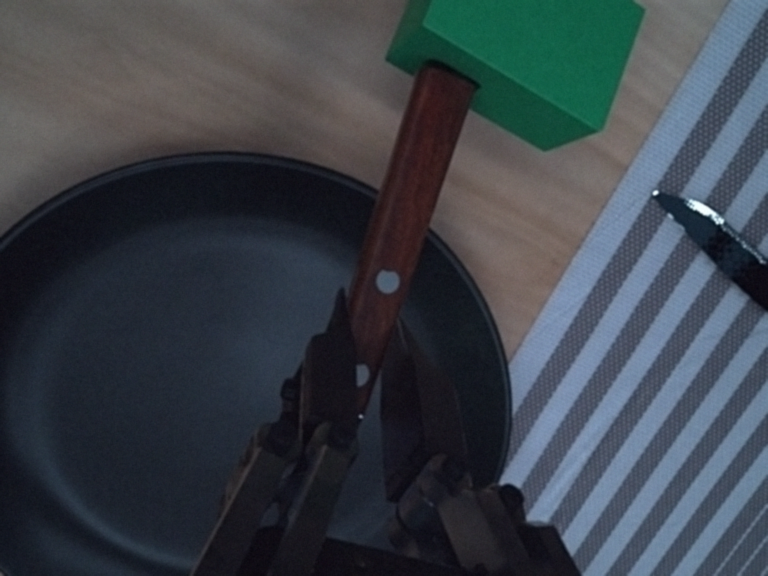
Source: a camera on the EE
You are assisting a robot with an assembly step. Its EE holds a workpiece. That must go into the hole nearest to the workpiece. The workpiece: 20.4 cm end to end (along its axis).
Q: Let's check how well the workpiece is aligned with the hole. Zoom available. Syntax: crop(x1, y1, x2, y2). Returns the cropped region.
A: crop(250, 0, 600, 350)
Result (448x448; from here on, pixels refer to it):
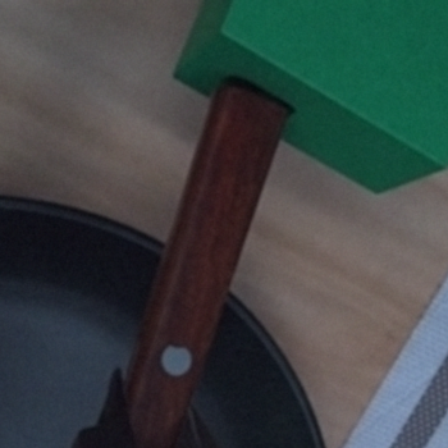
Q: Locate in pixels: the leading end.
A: (250, 98)
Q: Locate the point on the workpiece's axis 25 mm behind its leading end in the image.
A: (217, 203)
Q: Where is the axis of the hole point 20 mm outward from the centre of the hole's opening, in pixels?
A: (223, 176)
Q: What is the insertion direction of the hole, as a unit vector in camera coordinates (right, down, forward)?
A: [0.36, -0.92, 0.17]
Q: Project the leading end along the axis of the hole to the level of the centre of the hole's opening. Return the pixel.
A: (252, 93)
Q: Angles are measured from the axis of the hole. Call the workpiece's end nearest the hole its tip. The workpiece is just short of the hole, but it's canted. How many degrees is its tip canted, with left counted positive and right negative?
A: +4.0°
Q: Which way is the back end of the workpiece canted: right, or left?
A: It's canted right.
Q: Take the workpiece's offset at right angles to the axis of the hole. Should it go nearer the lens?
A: No
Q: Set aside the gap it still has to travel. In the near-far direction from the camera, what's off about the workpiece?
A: It's too near the camera.
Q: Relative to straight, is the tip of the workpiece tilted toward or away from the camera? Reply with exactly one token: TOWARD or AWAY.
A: TOWARD
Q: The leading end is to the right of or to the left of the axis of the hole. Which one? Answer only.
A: left
